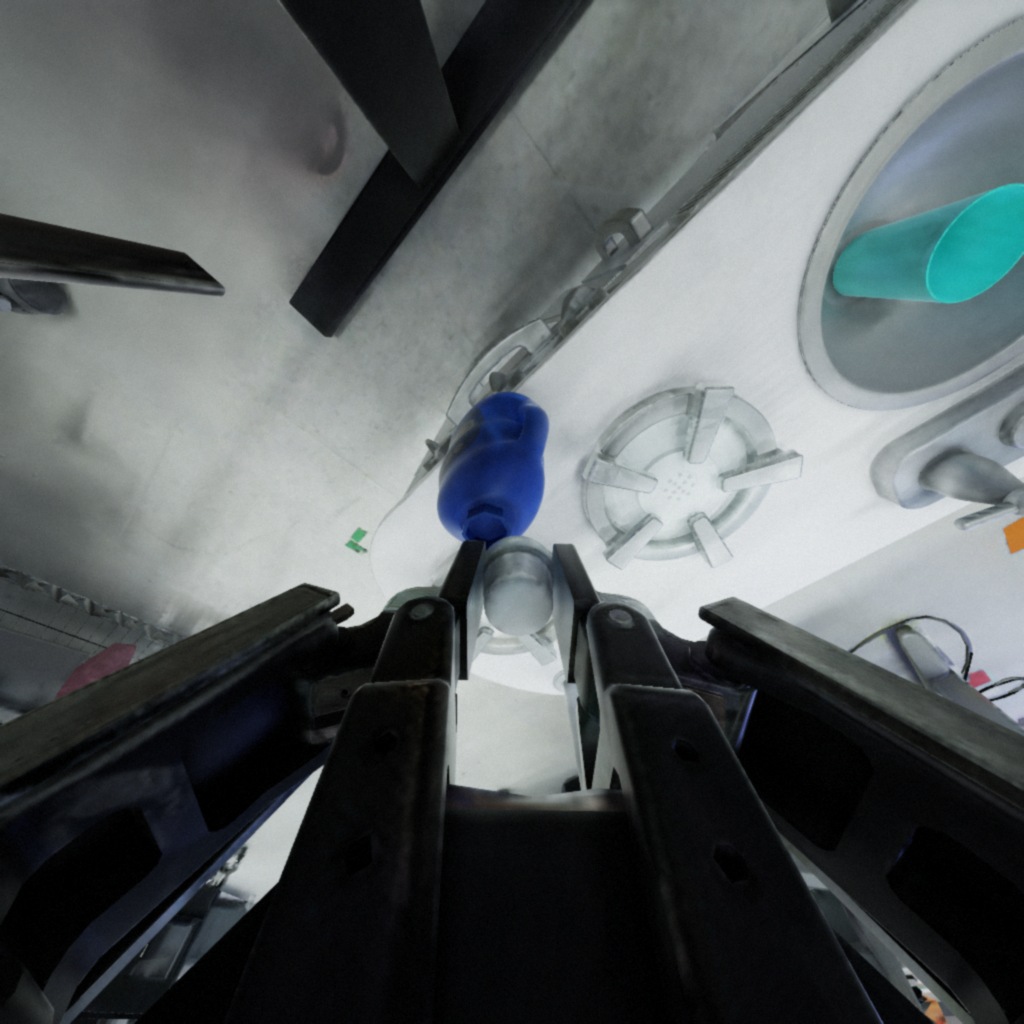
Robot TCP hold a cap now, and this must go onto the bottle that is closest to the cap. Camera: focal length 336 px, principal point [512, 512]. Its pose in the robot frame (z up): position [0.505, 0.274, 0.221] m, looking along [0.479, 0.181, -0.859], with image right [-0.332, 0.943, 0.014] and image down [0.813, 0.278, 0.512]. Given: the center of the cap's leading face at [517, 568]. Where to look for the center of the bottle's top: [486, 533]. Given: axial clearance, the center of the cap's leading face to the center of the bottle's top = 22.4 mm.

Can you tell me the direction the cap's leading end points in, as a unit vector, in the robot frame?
[0.23, 0.09, -0.97]
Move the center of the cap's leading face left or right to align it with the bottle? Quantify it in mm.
12 mm left
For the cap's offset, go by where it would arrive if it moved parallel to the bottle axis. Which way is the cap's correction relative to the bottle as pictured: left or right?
Left
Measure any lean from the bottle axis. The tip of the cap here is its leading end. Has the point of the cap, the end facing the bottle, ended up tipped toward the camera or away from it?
Away from it
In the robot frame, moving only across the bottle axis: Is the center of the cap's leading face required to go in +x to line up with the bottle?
yes
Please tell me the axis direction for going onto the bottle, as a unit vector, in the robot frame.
[0.00, 0.00, -1.00]
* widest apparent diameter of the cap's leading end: 73 px
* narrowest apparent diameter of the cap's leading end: 66 px
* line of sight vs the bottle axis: 34.6 degrees
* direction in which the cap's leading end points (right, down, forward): [0.00, -0.29, 0.96]
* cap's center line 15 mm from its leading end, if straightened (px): [518, 601]
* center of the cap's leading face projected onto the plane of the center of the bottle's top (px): [515, 531]
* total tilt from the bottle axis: 14.2 degrees
